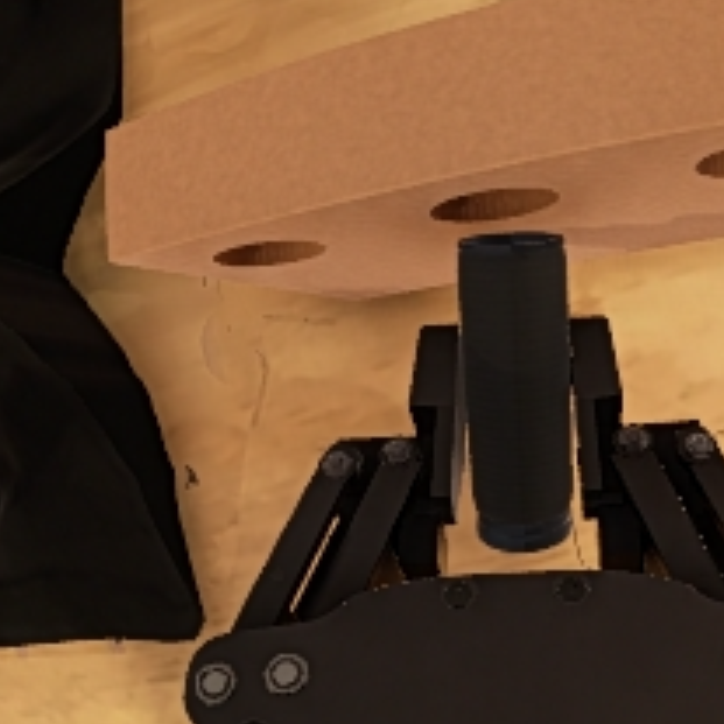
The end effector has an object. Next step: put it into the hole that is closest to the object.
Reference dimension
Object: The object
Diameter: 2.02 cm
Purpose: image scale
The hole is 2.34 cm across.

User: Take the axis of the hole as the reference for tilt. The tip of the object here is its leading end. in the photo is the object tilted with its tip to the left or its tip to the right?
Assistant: right
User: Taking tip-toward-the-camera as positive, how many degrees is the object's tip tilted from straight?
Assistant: 18 degrees
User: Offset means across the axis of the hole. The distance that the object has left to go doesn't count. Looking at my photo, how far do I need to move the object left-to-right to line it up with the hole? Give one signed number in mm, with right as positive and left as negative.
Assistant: -2.1 mm
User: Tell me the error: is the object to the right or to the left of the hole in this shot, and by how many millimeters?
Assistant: To the right, 2.1 millimeters
